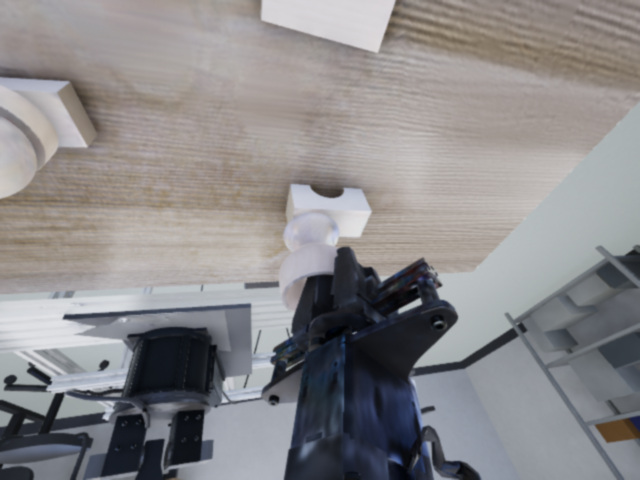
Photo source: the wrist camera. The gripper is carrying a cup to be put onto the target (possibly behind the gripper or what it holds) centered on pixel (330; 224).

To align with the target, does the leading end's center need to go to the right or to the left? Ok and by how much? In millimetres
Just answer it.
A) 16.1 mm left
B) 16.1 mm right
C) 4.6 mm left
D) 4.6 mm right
B
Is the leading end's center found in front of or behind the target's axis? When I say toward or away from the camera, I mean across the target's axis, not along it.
Behind
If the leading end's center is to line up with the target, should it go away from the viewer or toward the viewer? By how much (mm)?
1.7 mm toward
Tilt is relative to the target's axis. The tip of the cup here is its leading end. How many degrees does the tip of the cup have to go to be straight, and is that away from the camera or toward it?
5°, toward the camera
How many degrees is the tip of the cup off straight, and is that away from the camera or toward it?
5°, away from the camera
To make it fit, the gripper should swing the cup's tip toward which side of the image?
Left
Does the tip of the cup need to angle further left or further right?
Further left
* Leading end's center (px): x=311, y=233
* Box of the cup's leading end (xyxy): [283, 211, 338, 253]
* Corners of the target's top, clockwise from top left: x=294, y=207, x=372, y=211, x=360, y=237, x=288, y=236
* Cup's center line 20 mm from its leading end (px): x=313, y=252
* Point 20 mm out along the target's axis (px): x=335, y=242
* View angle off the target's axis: 46°
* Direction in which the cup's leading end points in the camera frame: [-0.11, -0.68, 0.72]
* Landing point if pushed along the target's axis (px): x=310, y=230
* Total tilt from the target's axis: 6°
